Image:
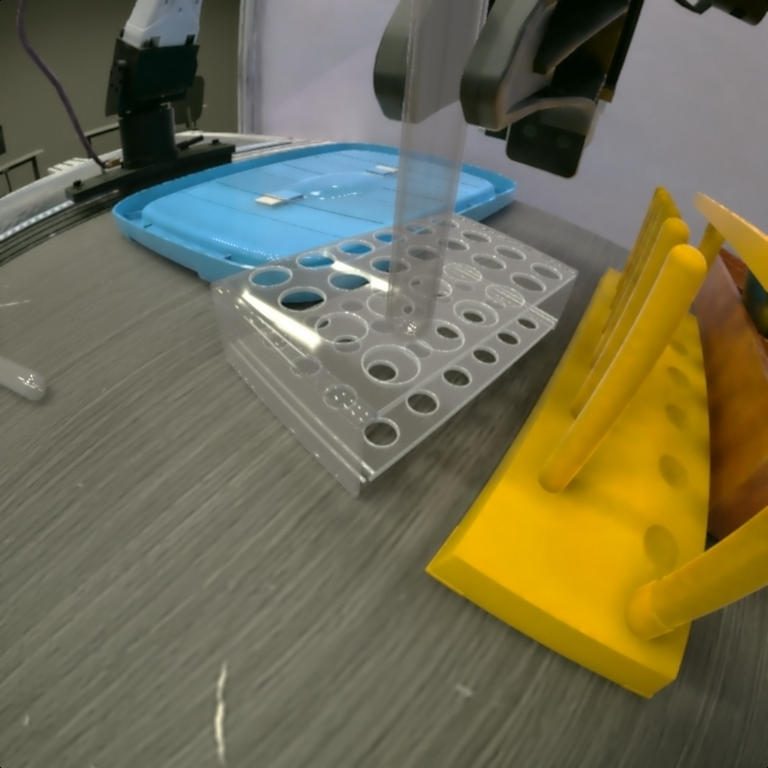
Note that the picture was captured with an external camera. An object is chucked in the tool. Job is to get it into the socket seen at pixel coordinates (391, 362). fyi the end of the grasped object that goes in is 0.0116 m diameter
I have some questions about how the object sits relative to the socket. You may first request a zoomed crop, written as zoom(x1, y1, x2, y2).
zoom(280, 200, 530, 450)
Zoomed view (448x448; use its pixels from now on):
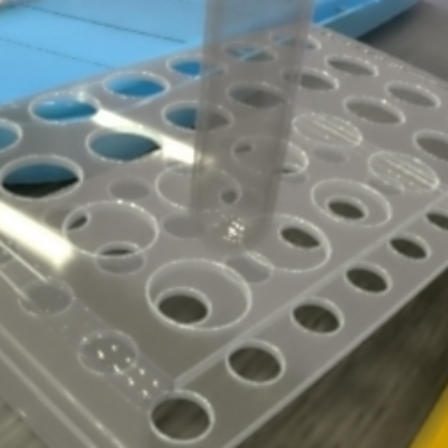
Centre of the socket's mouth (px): (199, 291)
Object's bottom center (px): (226, 243)
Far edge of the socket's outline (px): (204, 260)
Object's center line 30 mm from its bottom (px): (252, 55)
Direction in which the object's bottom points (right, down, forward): [-0.06, 0.63, 0.77]
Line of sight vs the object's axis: 47°
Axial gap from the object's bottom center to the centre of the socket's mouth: 2 mm
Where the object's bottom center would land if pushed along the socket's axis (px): (224, 255)
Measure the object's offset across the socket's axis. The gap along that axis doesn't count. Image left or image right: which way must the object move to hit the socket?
Image left
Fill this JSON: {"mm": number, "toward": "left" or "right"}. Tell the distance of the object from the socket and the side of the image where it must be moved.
{"mm": 3, "toward": "left"}
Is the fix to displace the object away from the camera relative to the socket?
No
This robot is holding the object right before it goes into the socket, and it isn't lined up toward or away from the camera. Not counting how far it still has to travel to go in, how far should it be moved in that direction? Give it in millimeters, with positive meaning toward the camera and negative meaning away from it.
+9 mm
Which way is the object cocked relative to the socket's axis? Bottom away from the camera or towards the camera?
Away
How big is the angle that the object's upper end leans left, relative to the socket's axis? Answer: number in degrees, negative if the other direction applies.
1
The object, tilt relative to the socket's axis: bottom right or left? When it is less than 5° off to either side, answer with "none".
none
